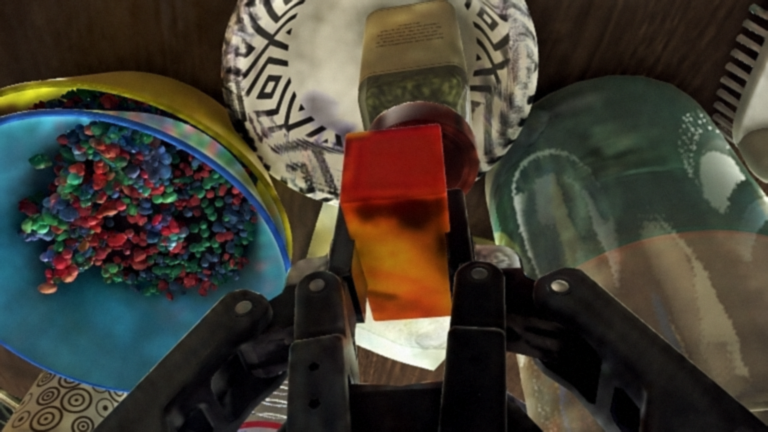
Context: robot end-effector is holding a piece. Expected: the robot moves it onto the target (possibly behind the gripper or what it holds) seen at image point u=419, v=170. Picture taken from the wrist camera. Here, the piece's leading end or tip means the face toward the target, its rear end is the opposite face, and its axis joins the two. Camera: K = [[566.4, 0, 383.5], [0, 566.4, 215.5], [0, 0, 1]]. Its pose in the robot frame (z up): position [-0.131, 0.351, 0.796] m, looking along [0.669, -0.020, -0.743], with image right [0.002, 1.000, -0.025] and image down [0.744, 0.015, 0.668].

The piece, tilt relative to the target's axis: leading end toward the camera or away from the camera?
Toward
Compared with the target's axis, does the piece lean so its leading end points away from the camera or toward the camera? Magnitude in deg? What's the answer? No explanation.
Toward, 5°
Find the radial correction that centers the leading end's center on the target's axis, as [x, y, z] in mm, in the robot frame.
[6.5, 6.2, 0.0]
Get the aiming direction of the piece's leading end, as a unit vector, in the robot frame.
[-0.09, -0.01, -1.00]
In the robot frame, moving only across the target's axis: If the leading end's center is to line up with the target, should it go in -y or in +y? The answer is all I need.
+y
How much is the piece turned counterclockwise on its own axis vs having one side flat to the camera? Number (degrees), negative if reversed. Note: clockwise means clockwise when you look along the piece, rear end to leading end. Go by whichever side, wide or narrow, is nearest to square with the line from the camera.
6
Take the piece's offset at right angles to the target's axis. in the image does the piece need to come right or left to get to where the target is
right
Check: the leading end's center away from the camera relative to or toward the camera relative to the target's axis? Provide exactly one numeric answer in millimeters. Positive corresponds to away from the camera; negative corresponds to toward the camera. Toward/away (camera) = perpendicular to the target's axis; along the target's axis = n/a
-6.8
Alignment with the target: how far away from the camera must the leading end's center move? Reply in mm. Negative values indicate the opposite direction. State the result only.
6.8
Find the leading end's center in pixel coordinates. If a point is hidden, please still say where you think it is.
(403, 196)
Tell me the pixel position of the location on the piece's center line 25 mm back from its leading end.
(404, 255)
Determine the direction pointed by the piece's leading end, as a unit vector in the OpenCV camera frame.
[0.01, -0.73, 0.68]
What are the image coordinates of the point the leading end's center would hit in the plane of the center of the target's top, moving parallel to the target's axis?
(403, 155)
